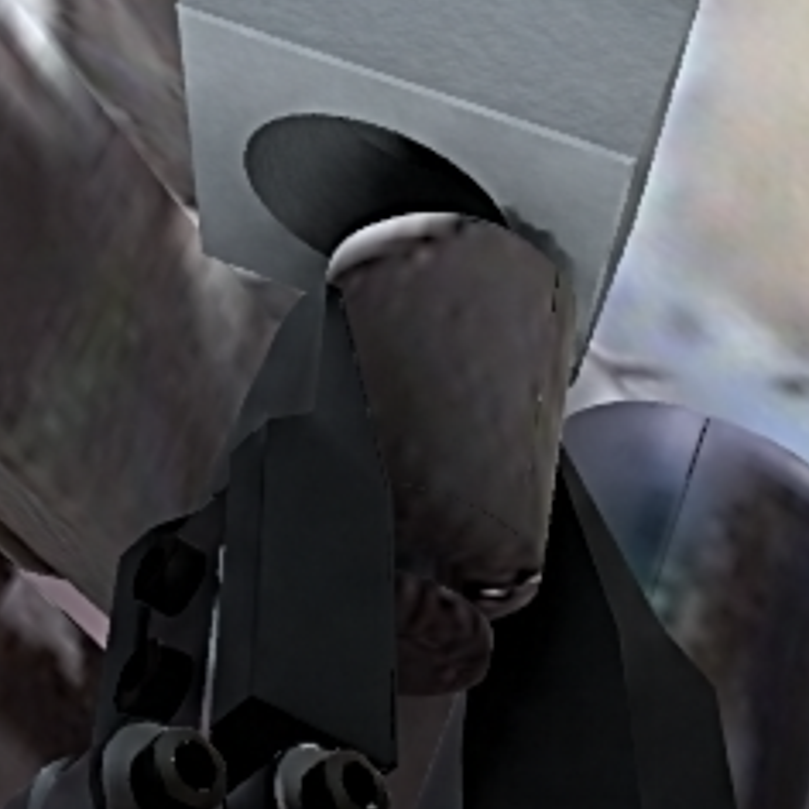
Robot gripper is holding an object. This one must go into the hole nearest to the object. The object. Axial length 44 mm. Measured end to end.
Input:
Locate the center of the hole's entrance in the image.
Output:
(376, 207)

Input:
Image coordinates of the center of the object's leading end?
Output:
(455, 279)

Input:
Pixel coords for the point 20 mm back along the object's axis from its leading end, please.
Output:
(421, 436)

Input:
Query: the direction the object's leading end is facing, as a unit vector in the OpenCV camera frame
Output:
[0.19, -0.72, 0.66]

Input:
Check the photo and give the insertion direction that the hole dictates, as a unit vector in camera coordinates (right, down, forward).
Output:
[0.37, -0.76, 0.54]

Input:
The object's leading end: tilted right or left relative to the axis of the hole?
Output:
Left

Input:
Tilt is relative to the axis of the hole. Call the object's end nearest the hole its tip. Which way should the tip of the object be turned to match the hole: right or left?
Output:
Right

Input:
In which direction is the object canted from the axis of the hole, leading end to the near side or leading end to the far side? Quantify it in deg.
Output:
9° to the far side

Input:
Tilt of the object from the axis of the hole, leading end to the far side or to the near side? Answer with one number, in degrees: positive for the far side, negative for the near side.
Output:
9
